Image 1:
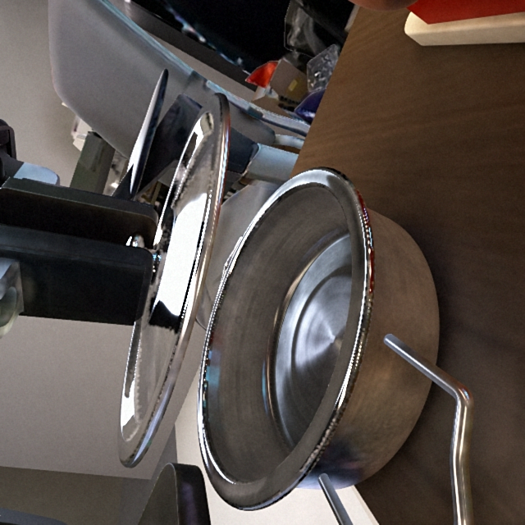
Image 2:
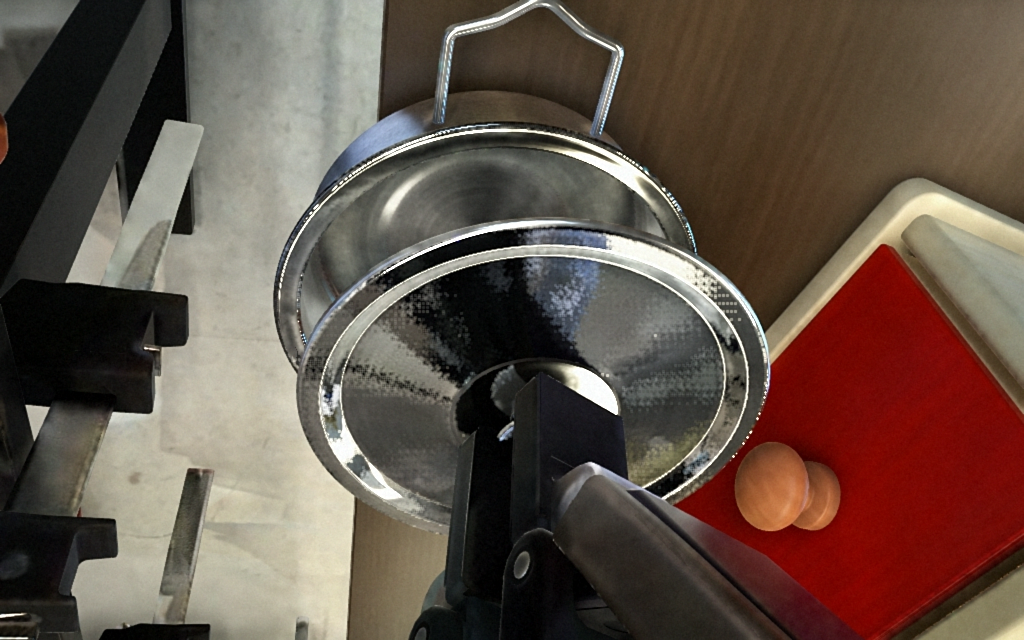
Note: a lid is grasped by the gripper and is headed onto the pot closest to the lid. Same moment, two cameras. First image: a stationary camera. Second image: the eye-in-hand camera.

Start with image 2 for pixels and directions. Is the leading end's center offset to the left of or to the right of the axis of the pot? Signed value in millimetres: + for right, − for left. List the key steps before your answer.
Leading end at [533, 404], pot at [491, 315]
Gap along the axis ≈ 29.6 mm
Pushed straight on, it lands at [515, 312]
Its miss has a component of 23.7 px right
Scale that way ≈ 4.22 px/mm
Offset = 23.7 / 4.22 = 5.6 mm
=> 5.6
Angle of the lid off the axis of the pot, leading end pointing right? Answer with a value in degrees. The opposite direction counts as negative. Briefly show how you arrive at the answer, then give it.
Leading end at [533, 404]
10 mm back along its center line: [537, 441]
If it were straight, that would be at [541, 441]
The difference has a component of 4.1 px left
At about 4.97 px/mm, that's 4.1 / 4.97 = 0.8 mm
Its tail end leans asin(0.8 / 10) = 5° that way, so its leading end points right
=> 5
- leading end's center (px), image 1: [170, 270]
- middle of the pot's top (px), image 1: [256, 316]
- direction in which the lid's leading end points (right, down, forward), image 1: [0.90, 0.24, 0.37]
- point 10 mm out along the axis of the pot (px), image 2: [496, 344]
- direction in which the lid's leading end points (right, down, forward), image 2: [-0.05, -0.67, 0.74]
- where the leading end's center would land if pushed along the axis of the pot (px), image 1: [261, 299]
